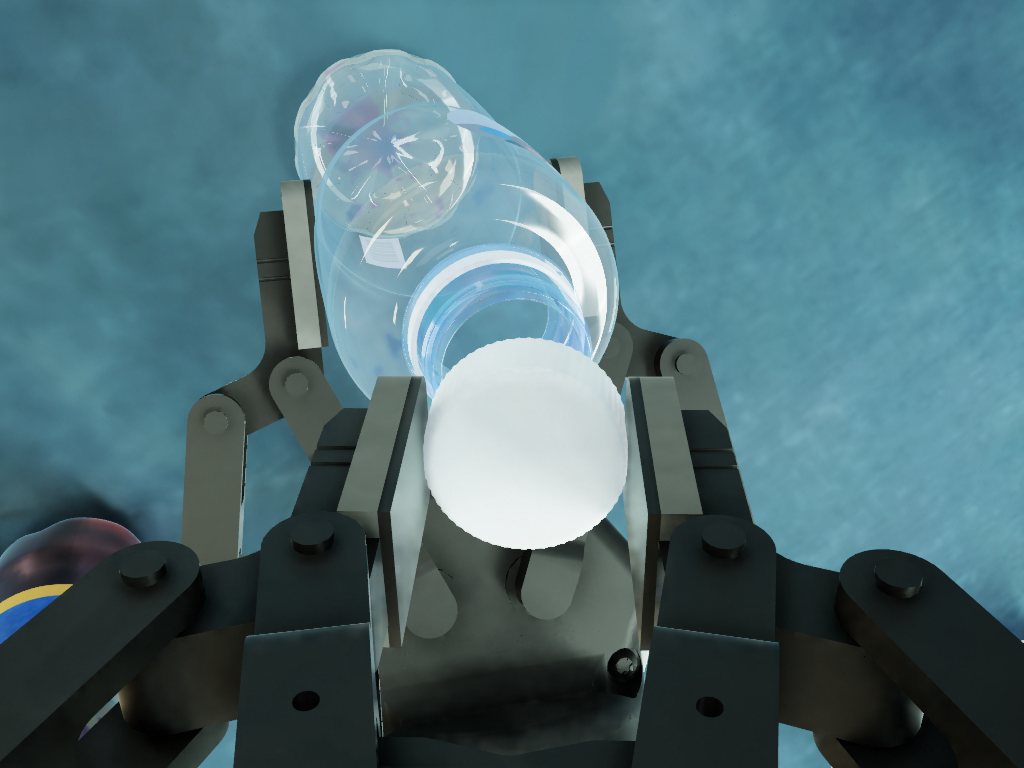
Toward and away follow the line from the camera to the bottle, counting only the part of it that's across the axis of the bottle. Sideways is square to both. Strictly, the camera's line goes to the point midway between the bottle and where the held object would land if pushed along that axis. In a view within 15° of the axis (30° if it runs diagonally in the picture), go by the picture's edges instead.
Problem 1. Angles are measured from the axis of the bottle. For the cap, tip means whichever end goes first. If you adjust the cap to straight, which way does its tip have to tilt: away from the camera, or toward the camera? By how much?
Toward the camera, 7 degrees
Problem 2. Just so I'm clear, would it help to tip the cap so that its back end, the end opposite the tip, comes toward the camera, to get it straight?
No
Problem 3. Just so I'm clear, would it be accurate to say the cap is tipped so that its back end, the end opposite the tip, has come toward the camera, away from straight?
Yes
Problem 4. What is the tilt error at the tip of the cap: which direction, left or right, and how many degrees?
Right, 13°
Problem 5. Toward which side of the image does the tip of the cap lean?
Right
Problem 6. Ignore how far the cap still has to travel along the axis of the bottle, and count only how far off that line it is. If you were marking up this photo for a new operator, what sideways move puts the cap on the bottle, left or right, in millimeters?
Right, 2.8 mm
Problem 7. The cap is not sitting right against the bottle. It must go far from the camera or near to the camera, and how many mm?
Near to the camera, by 4.8 mm.
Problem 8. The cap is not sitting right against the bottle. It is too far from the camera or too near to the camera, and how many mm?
Too far from the camera, by 4.8 mm.
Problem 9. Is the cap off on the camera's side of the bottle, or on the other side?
the other side
